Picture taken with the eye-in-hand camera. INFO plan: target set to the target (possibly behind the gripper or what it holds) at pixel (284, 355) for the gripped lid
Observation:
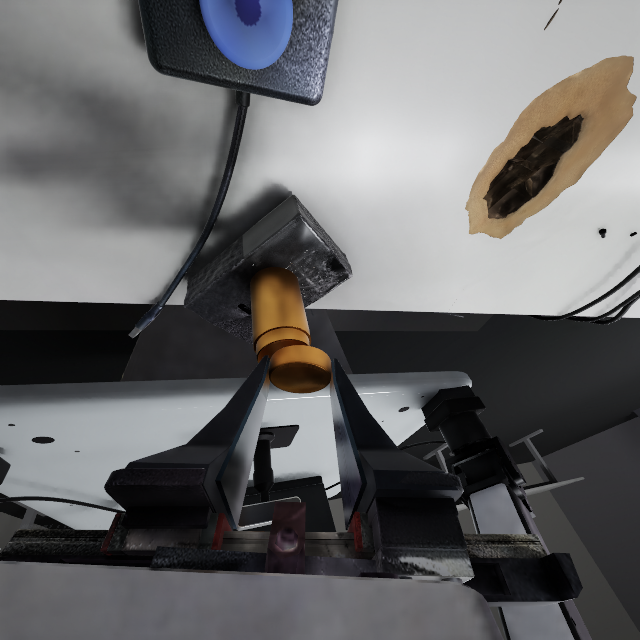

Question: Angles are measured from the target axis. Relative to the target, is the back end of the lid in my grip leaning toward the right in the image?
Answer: No

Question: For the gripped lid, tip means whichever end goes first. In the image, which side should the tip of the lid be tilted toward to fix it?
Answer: Left

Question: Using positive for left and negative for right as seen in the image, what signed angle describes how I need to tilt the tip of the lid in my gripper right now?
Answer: 11°

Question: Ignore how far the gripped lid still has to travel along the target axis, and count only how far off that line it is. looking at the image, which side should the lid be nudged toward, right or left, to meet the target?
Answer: left

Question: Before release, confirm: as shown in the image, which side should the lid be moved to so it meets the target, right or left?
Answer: Left

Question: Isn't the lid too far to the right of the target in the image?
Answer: Yes
